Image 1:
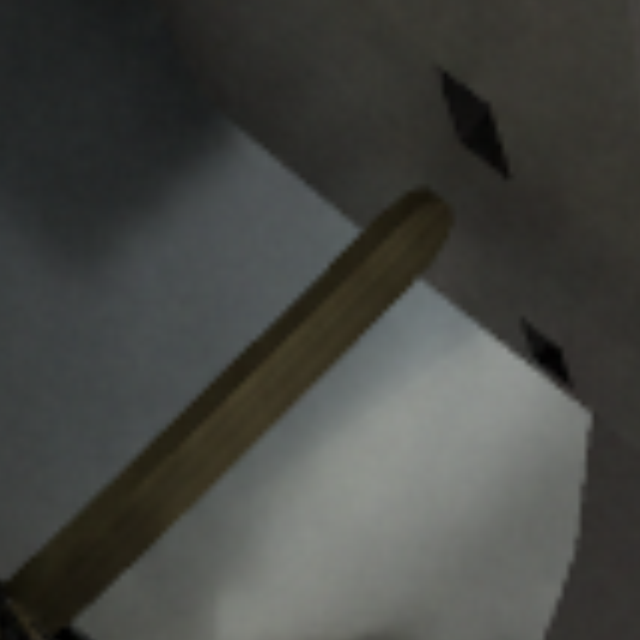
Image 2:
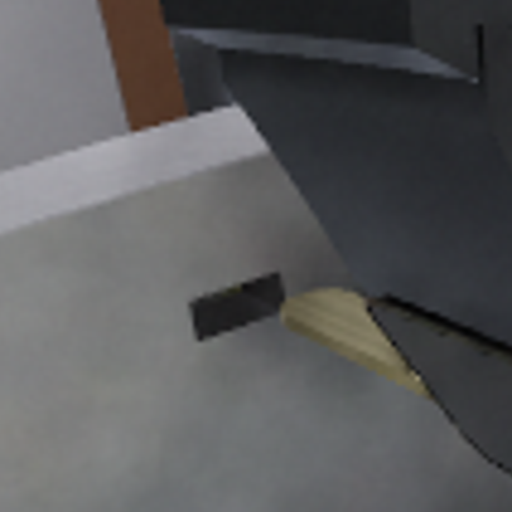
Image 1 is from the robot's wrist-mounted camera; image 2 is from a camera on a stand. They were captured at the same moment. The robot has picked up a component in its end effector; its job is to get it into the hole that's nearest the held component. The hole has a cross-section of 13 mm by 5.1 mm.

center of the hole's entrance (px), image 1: [474, 125]
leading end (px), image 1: [443, 202]
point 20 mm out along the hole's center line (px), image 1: [273, 332]
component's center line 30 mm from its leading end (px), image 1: [144, 502]
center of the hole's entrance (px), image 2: [239, 306]
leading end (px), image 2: [299, 301]
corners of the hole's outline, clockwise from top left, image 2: [188, 301], [280, 270], [286, 310], [196, 342]
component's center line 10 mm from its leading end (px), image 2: [351, 324]
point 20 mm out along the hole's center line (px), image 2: [339, 352]
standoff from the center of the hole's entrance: 4 mm
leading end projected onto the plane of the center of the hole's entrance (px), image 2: [278, 292]
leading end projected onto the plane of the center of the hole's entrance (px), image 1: [484, 158]

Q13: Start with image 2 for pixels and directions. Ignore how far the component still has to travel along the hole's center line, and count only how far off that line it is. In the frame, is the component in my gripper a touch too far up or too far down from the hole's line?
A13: up

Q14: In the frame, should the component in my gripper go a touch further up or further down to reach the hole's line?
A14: down

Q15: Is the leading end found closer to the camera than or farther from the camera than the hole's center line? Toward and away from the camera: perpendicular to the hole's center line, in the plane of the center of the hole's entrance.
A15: farther

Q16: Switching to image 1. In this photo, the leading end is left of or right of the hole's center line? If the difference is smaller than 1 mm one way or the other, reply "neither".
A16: right

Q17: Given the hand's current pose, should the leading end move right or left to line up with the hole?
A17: left

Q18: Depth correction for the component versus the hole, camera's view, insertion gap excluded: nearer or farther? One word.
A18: nearer

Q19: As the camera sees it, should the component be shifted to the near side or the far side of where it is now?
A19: the near side
